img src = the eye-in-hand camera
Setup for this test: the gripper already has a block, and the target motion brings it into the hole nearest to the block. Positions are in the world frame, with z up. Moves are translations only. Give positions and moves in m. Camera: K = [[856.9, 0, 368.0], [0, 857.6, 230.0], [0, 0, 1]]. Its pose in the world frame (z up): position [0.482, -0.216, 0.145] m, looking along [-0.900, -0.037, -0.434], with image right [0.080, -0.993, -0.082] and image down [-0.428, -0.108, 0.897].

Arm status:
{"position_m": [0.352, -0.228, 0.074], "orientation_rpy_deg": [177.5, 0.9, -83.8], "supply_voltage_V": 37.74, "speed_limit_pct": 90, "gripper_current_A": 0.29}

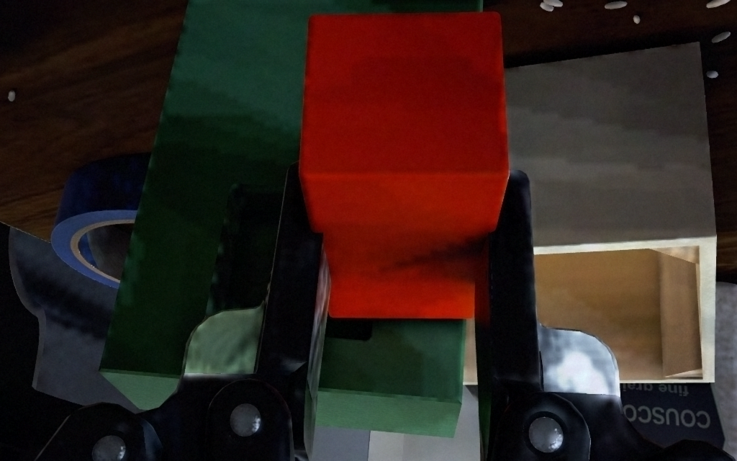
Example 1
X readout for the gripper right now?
0.352
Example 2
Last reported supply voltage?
37.74 V
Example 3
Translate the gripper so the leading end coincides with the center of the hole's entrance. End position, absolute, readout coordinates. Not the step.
[0.346, -0.207, 0.075]
